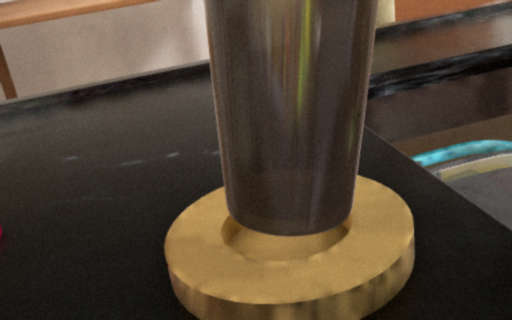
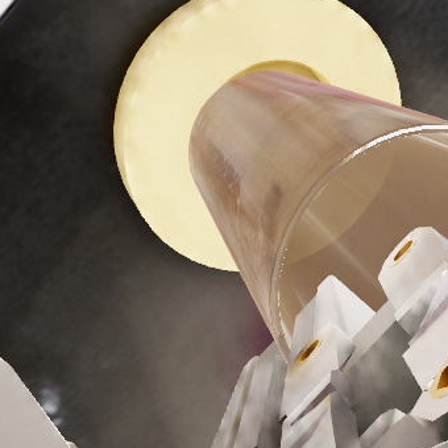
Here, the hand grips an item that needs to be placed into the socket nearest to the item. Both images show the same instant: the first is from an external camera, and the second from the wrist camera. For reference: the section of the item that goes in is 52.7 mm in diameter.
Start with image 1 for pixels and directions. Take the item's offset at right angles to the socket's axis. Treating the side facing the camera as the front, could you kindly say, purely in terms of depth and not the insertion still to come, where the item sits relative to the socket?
Behind it

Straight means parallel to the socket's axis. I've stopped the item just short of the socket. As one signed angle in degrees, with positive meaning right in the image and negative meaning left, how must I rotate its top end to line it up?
-7°

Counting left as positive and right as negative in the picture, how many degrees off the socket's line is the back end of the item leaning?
-7°

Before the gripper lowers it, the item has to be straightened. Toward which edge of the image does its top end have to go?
Left

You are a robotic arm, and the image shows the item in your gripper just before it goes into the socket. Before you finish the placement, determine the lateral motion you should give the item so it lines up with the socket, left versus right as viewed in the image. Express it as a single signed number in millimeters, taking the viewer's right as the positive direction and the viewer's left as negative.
-2.1 mm

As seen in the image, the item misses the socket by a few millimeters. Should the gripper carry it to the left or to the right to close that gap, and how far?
To the left, 2.1 mm

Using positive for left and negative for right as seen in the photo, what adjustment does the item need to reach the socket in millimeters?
+2.1 mm
